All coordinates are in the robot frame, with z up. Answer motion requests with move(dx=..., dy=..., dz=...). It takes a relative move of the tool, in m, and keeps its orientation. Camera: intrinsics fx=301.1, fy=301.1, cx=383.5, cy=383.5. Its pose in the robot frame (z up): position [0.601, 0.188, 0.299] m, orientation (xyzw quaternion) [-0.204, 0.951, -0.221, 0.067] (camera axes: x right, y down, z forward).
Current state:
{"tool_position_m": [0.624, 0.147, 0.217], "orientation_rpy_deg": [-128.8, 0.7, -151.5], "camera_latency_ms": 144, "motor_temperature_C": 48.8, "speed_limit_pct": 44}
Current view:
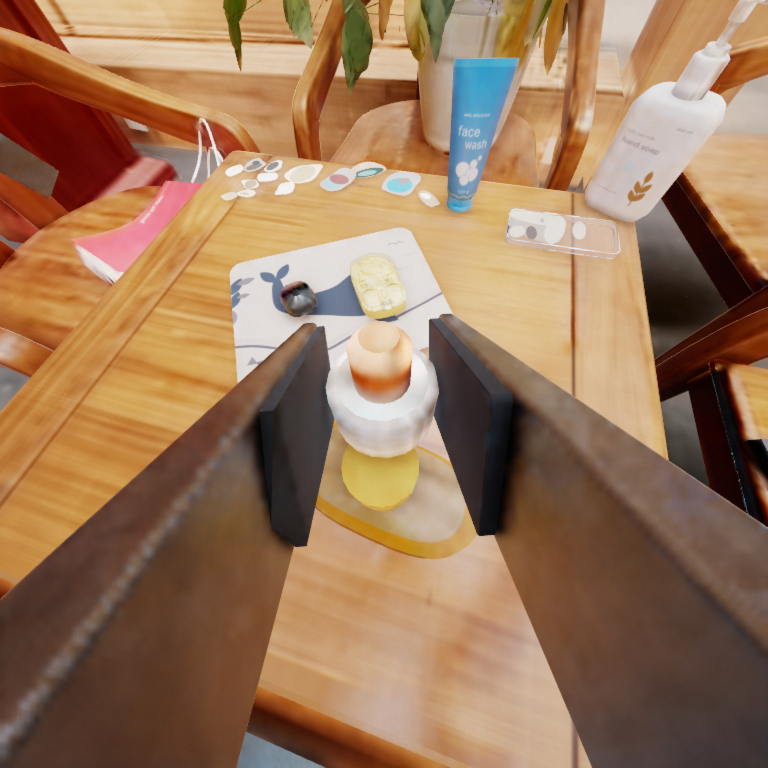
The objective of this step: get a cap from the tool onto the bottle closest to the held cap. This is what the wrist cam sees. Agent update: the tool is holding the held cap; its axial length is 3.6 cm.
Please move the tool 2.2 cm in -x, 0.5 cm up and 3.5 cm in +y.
move(dx=-0.022, dy=0.035, dz=0.005)
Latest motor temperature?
48.8 C
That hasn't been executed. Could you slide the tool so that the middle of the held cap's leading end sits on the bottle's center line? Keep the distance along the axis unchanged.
move(dx=-0.005, dy=0.015, dz=0.000)
